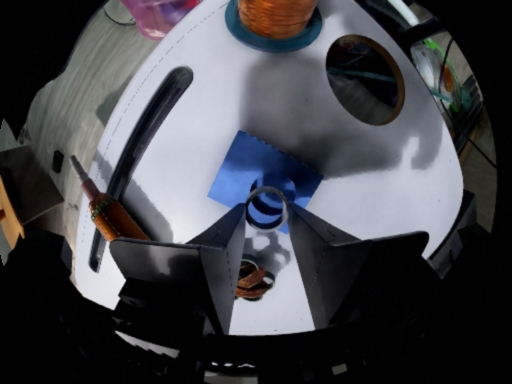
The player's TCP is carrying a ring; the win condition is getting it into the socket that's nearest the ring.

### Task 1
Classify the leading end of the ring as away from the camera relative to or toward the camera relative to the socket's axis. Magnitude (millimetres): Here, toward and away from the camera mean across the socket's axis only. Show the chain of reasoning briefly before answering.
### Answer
Leading end at (265, 206), socket at (273, 194)
Gap along the axis ≈ 7.8 mm
Pushed straight in, it lands at (265, 202)
Its miss has a component of 6.2 px away from the camera
Scale that way ≈ 1.38 px/mm
Offset = 6.2 / 1.38 = 4.5 mm
Answer: away, 4.5 mm

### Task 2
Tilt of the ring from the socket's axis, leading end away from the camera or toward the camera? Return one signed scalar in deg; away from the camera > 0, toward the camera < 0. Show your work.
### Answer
If it were straight, the ring would be seen about 22° from end-on
It's seen about 17° from end-on
Its tail end leans 22 - 17 = 5° toward the camera, so its leading end points away from the camera
Answer: 5

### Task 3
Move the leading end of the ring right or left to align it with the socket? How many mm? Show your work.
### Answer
Leading end at (265, 206), socket at (273, 194)
Gap along the axis ≈ 7.8 mm
Pushed straight in, it lands at (265, 202)
Its miss has a component of 9.0 px left
Scale that way ≈ 1.47 px/mm
Offset = 9.0 / 1.47 = 6.1 mm
Answer: right, 6.1 mm

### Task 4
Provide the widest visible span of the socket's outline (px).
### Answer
46 px

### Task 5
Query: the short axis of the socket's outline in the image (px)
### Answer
43 px

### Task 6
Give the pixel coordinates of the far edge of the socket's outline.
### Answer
(276, 215)

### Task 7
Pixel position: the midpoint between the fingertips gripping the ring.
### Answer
(263, 211)

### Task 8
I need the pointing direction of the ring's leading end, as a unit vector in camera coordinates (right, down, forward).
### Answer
[-0.02, -0.20, 0.98]

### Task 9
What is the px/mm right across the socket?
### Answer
1.5

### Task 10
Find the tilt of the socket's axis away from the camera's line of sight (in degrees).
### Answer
19 deg

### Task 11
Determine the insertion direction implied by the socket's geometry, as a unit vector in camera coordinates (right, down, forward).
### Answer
[0.01, -0.30, 0.95]
